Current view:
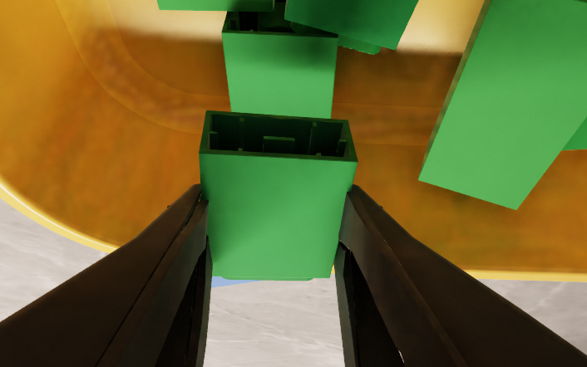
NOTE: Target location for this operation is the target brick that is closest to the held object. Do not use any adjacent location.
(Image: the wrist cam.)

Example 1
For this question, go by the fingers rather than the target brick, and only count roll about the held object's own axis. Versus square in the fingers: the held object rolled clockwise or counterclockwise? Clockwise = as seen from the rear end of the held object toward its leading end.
Clockwise

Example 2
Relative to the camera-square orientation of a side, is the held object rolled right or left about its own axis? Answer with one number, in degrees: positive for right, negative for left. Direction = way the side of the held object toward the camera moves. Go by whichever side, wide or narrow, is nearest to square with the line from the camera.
5

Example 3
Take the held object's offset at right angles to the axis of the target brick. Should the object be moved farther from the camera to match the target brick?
Yes

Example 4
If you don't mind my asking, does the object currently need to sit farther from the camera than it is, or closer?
farther

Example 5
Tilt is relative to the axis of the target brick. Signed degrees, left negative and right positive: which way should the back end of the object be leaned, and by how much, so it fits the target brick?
-4°

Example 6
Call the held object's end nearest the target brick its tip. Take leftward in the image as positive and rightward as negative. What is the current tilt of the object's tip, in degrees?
4°

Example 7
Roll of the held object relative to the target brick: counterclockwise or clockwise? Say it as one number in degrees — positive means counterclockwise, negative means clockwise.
-5

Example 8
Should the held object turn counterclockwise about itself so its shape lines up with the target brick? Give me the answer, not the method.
Yes

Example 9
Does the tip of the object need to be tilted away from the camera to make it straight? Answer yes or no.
no
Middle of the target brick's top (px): [280, 94]
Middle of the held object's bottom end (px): [273, 180]
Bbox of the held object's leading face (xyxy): [205, 109, 348, 235]
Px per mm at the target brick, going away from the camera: 2.7
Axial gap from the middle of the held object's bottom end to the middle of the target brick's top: 37 mm
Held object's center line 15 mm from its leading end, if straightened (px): [268, 228]
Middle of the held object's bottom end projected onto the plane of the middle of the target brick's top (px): [281, 92]
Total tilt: 9 deg
